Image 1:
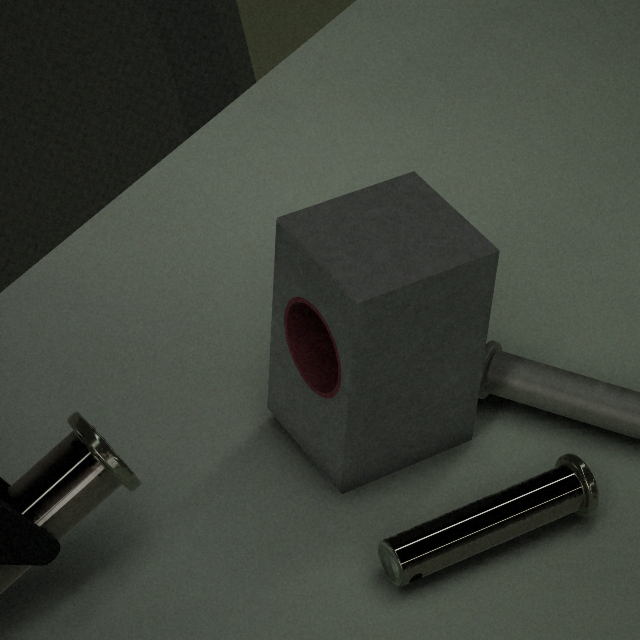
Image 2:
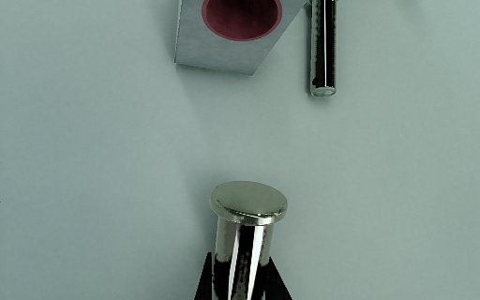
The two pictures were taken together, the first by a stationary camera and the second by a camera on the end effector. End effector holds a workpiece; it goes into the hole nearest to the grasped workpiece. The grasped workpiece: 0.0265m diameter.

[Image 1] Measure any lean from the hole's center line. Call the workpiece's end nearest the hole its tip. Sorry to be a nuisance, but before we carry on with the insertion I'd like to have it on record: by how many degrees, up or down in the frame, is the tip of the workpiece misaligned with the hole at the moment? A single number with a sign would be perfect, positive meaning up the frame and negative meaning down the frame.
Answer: +21°
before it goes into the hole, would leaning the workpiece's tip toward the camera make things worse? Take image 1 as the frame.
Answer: yes
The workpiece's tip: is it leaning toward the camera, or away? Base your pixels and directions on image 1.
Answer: toward
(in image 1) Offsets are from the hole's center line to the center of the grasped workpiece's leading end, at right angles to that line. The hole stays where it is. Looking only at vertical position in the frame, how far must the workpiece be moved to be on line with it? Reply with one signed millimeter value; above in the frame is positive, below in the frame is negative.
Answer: +5.5 mm
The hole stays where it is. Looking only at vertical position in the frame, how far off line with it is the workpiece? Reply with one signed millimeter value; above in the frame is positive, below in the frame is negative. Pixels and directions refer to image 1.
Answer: -5.5 mm
